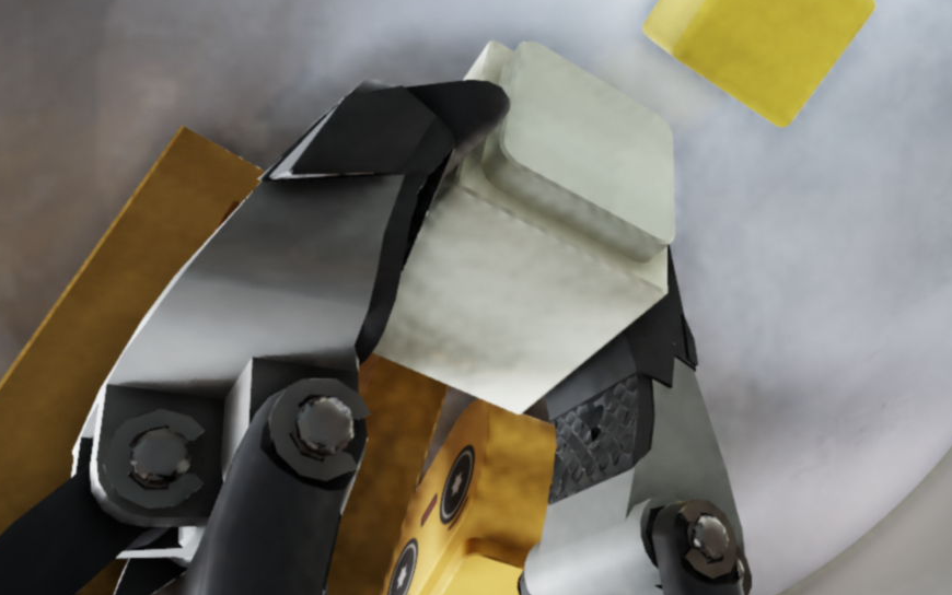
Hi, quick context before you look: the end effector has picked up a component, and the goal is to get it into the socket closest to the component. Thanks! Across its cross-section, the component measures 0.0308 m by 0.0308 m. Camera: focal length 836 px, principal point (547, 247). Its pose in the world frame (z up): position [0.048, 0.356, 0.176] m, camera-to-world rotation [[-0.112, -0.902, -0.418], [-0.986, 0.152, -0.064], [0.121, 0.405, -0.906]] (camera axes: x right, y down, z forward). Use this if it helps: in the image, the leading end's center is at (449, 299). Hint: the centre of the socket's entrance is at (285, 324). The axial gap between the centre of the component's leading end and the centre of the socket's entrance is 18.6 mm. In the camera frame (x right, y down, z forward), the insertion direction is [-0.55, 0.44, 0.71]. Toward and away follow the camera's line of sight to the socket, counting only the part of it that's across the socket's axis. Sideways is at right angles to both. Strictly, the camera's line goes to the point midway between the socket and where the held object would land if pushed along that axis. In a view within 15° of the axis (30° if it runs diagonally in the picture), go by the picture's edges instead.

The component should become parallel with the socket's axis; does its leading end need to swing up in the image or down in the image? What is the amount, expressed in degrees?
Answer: up, 5°
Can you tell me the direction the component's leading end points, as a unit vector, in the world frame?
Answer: [-0.71, 0.57, -0.42]
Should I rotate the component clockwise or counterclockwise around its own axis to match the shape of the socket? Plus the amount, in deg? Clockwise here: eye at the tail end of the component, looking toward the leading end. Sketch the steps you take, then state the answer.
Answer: Across its leading end, its midline runs from (361, 259) to (531, 337)
Matched to the socket, that would run from (363, 255) to (530, 341)
So it's rolled about 3° counterclockwise
Answer: clockwise, 3°
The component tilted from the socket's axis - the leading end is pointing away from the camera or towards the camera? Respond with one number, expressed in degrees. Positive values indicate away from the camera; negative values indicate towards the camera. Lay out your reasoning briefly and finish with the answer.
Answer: Leading end at (449, 299)
30 mm back along its center line: (550, 188)
If it were straight, that would be at (553, 212)
The difference has a component of 16.4 px away from the camera
At about 5.07 px/mm, that's 16.4 / 5.07 = 3.2 mm
Its tail end leans asin(3.2 / 30) = 6° that way, so its leading end points towards the camera
Answer: -6
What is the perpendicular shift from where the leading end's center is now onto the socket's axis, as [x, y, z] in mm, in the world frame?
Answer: [9.9, 16.9, 6.0]
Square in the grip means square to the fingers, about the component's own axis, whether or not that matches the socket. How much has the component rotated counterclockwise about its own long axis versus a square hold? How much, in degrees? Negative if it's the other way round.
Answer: -9
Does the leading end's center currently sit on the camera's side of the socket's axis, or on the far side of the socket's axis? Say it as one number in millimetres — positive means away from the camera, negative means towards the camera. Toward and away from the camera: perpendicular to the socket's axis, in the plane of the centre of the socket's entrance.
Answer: 13.2
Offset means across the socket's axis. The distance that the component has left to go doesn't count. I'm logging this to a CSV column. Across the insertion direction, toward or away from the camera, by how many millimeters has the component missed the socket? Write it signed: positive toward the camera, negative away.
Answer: -13.2
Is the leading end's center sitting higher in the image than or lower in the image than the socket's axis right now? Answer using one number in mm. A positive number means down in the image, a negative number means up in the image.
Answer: 15.7
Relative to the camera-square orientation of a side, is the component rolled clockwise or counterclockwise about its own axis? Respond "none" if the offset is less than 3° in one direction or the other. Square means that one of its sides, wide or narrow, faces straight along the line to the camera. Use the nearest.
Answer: counterclockwise
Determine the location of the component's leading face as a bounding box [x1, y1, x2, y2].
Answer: [335, 192, 540, 416]
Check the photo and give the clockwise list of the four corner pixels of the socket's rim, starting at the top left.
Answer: (234, 199), (404, 290), (339, 458), (133, 366)
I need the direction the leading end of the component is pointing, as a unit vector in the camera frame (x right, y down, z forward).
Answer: [-0.53, 0.55, 0.64]
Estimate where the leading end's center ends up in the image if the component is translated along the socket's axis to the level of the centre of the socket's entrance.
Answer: (400, 341)
